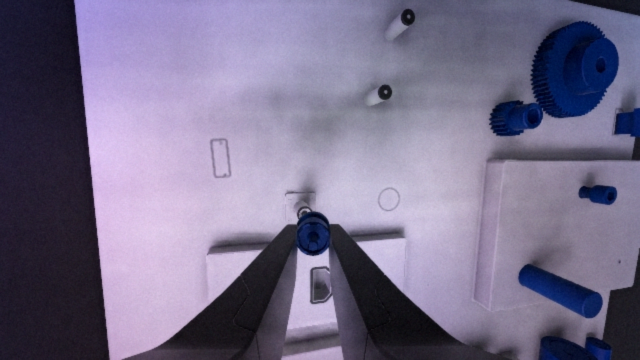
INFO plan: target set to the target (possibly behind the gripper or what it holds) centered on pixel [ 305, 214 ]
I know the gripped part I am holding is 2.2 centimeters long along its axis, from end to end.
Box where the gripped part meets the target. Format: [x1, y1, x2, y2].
[280, 190, 380, 290]
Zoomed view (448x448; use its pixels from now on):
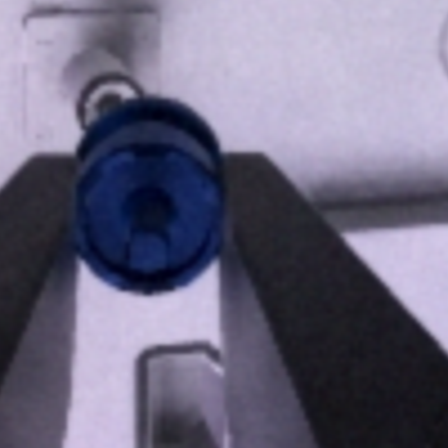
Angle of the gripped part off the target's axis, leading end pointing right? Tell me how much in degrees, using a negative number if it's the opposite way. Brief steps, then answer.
Leading end at (148, 167)
20 mm back along its center line: (148, 243)
If it were straight, that would be at (201, 243)
The difference has a component of 52.0 px left
At about 12.17 px/mm, that's 52.0 / 12.17 = 4.3 mm
Its rear end leans asin(4.3 / 20) = 12° that way, so its leading end points right
Answer: 12
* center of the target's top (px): (113, 111)
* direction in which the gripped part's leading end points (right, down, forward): [-0.03, -0.11, 0.99]
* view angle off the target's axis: 18°
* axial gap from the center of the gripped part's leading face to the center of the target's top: 19.8 mm
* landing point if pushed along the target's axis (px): (112, 115)
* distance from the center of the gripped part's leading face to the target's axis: 0.5 mm
